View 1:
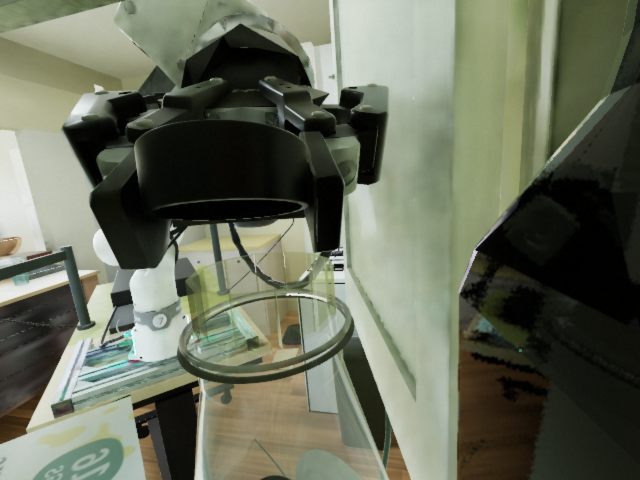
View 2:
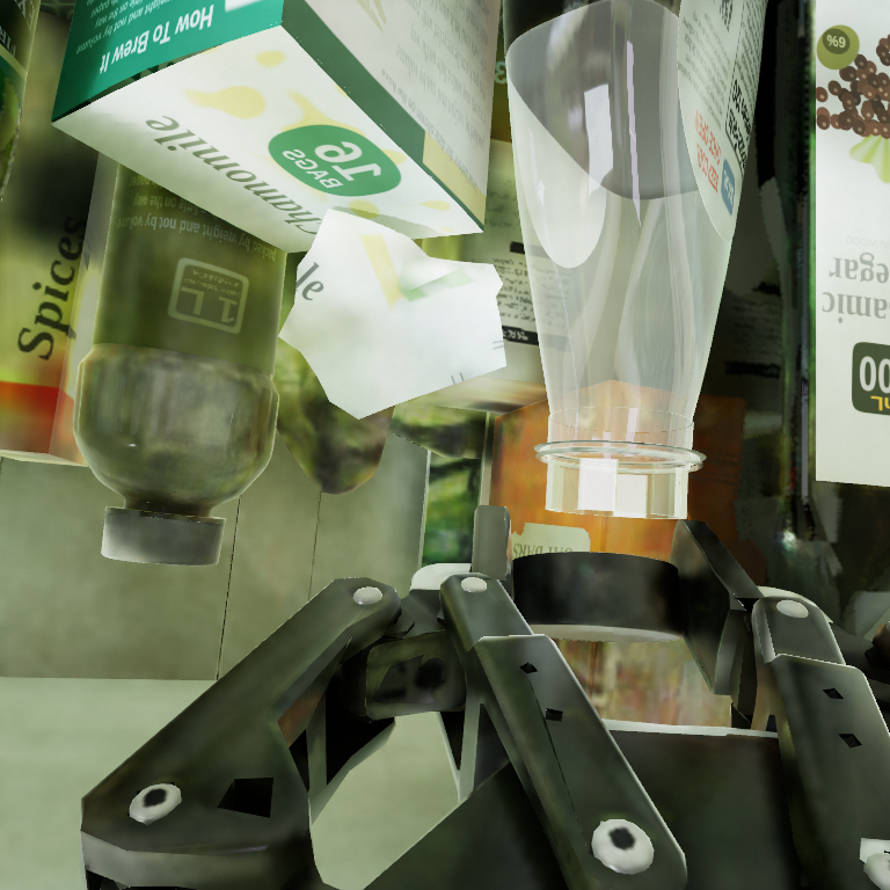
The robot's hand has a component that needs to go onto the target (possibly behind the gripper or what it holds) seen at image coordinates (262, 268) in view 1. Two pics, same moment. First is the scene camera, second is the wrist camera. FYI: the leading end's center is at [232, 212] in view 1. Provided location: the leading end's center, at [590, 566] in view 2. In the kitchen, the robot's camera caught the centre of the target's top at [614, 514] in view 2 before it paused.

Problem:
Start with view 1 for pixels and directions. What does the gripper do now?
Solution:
Swing the component's rear end 4° to the left and 12° nearer to the camera, pivoting on its leading end. Shift the component 5.3 mm to the right and 8.4 mm nearer to the camera. Then slide it straight on.
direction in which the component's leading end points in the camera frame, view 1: [0.07, 1.00, -0.01]
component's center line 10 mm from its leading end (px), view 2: [591, 610]
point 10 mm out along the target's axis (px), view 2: [611, 556]
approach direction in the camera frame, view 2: [0.09, -0.99, 0.13]
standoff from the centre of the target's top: 12.8 mm
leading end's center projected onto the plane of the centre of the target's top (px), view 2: [594, 511]
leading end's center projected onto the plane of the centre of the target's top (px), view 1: [238, 262]
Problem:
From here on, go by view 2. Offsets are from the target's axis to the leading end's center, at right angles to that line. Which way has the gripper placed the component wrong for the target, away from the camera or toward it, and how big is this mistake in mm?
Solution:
Toward the camera, 8.8 mm.
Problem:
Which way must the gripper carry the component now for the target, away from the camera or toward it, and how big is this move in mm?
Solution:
Away from the camera, 8.8 mm.
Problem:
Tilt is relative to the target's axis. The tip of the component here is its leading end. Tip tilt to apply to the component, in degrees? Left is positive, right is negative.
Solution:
-4°
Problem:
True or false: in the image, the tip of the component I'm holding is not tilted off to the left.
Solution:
False
